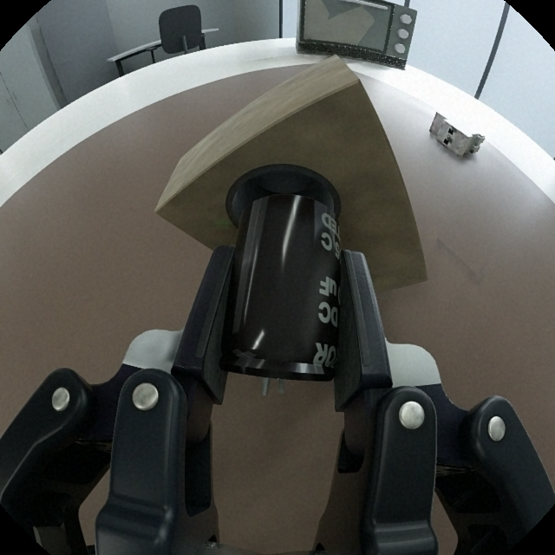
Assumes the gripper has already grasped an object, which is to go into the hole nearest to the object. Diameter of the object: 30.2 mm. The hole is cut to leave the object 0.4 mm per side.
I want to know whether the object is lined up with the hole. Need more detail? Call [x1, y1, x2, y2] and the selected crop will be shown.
[170, 90, 500, 420]
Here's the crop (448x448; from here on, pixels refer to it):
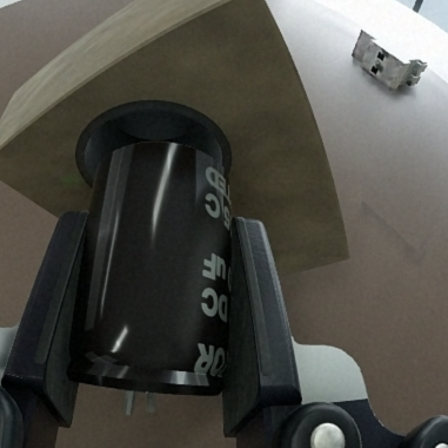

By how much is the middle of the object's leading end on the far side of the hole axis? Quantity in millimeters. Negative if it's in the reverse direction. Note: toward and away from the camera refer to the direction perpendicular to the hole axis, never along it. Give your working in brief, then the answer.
Leading end at x=162, y=182, hole at x=153, y=164
Gap along the axis ≈ 3.3 mm
Pushed straight in, it lands at x=162, y=171
Its miss has a component of 7.3 px farther from the camera
Scale that way ≈ 3.01 px/mm
Offset = 7.3 / 3.01 = 2.4 mm
Answer: 2.4

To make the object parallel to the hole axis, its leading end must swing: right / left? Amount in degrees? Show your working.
Leading end at x=162, y=182
30 mm back along its center line: x=149, y=315
If it were straight, that would be at x=160, y=311
The difference has a component of 10.5 px left
At about 5.41 px/mm, that's 10.5 / 5.41 = 1.9 mm
Its rear end leans asin(1.9 / 30) = 4° that way, so its leading end points right
Answer: 4° left

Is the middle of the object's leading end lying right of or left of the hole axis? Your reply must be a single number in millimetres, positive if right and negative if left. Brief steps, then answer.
Leading end at x=162, y=182, hole at x=153, y=164
Gap along the axis ≈ 3.3 mm
Pushed straight in, it lands at x=162, y=171
Its miss has a component of 9.7 px right
Scale that way ≈ 4.4 px/mm
Offset = 9.7 / 4.4 = 2.2 mm
Answer: 2.2

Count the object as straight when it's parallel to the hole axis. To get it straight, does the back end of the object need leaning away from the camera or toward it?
Toward the camera

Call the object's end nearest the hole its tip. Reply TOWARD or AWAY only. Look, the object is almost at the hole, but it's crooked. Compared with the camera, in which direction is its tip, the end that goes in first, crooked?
TOWARD
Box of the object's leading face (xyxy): [96, 138, 230, 214]
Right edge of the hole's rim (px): x=221, y=167
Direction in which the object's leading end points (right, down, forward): [0.10, -0.93, 0.36]
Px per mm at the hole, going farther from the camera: 3.1
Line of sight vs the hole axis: 46°
